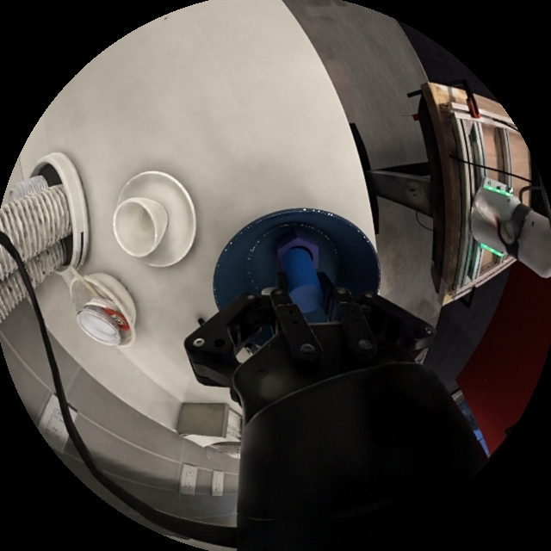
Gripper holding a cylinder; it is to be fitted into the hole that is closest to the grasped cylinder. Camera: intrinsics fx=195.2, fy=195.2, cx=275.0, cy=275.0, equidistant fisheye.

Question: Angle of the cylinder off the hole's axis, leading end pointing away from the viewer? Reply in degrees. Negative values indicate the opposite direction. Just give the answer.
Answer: -4

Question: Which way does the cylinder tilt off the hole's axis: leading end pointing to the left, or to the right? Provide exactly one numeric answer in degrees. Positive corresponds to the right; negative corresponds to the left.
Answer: 1

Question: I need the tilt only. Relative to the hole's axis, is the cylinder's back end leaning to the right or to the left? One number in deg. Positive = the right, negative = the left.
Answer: -1

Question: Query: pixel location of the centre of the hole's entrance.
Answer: (298, 259)

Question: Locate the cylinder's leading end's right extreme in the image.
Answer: (310, 257)

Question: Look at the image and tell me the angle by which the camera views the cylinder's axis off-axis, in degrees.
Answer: 31

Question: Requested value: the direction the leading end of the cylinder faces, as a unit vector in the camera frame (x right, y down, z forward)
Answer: [-0.03, -0.57, 0.82]

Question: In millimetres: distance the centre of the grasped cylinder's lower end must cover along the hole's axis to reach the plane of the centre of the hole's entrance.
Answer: 2 mm

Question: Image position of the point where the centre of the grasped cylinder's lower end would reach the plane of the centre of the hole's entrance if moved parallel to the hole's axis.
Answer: (296, 259)

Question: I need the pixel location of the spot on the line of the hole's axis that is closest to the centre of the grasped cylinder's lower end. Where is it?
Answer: (298, 260)
